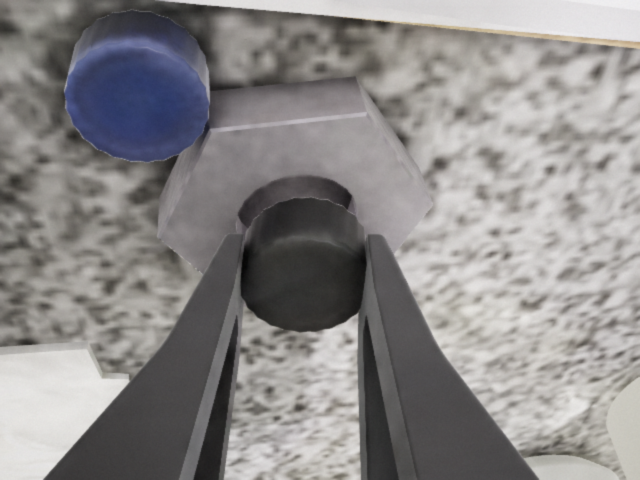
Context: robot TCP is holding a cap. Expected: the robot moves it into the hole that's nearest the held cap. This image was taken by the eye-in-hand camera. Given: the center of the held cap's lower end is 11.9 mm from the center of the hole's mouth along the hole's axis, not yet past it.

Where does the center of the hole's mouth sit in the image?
(297, 222)
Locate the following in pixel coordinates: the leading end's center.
(305, 245)
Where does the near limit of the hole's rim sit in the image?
(289, 174)
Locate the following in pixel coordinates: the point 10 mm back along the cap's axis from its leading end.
(305, 278)
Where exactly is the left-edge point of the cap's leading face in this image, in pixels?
(244, 250)
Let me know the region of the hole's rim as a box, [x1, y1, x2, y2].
[235, 174, 357, 265]
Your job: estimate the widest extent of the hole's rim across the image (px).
123 px
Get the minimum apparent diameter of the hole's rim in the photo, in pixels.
88 px
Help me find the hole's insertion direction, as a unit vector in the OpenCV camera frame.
[-0.13, -0.69, 0.71]
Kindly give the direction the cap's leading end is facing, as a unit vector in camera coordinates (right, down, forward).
[0.00, -0.62, 0.78]
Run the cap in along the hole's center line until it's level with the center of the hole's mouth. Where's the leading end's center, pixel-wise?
(299, 206)
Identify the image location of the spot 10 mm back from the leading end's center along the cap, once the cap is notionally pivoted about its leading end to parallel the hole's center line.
(311, 281)
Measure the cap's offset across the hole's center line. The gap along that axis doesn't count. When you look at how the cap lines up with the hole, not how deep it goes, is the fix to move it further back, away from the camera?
Yes
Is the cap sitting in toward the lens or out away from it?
in
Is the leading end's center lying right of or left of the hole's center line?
Right
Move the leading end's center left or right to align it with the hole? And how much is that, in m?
Left, 0.0010 m
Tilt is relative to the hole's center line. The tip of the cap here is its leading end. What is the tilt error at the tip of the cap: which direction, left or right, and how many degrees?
Right, 6.9°
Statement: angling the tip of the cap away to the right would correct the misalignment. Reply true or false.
false
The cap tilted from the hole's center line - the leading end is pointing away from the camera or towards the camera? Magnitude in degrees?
Away, 6.6 degrees
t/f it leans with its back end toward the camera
true
